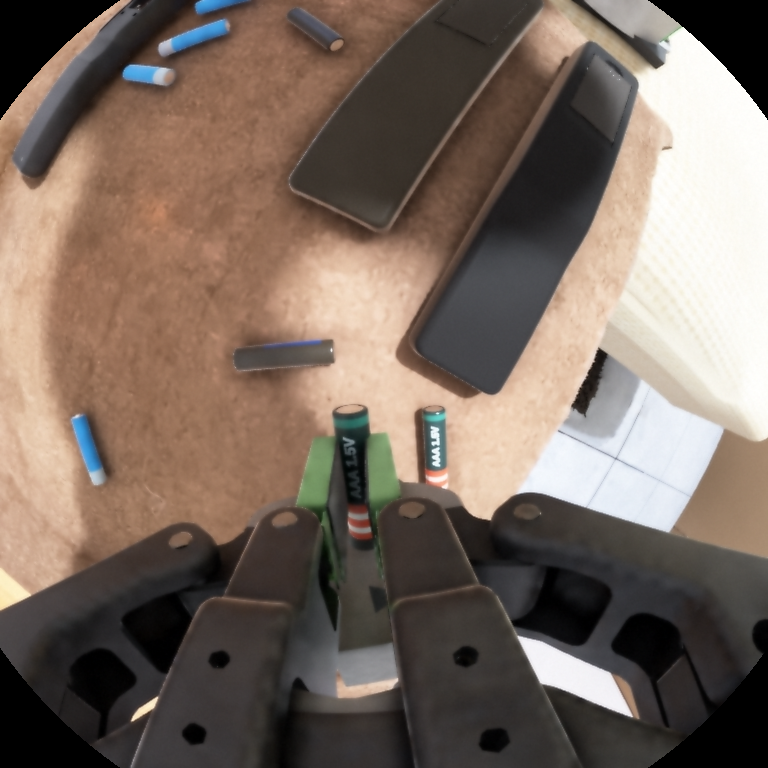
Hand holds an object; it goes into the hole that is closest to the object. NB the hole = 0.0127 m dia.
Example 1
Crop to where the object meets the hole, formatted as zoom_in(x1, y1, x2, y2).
zoom_in(290, 440, 440, 590)
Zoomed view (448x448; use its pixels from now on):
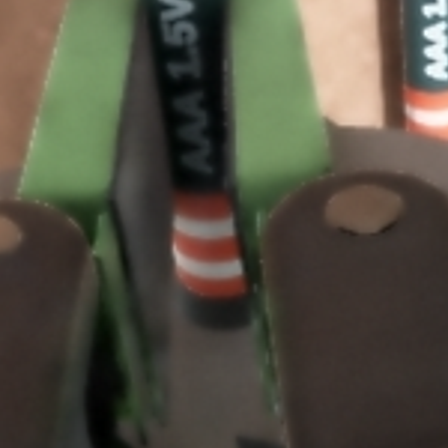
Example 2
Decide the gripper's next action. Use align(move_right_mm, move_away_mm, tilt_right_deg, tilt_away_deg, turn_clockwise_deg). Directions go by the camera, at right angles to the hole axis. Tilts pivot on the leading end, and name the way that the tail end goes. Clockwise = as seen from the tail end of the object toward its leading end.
align(0.1, 2.0, 0, 0, 0)
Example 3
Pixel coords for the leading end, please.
[225, 276]
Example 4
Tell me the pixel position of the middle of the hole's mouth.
[228, 294]
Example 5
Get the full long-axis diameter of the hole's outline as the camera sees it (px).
109
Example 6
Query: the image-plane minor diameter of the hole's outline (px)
69
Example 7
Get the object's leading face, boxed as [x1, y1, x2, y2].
[180, 249, 270, 305]
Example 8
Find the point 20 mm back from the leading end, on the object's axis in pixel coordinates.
[205, 129]
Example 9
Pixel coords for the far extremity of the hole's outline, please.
[224, 261]
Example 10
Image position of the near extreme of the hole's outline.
[234, 330]
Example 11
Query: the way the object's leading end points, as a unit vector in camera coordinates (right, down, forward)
[0.08, 0.97, 0.23]
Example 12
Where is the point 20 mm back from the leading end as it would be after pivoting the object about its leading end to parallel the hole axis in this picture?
[205, 130]
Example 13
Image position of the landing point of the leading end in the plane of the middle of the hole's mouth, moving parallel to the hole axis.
[229, 305]
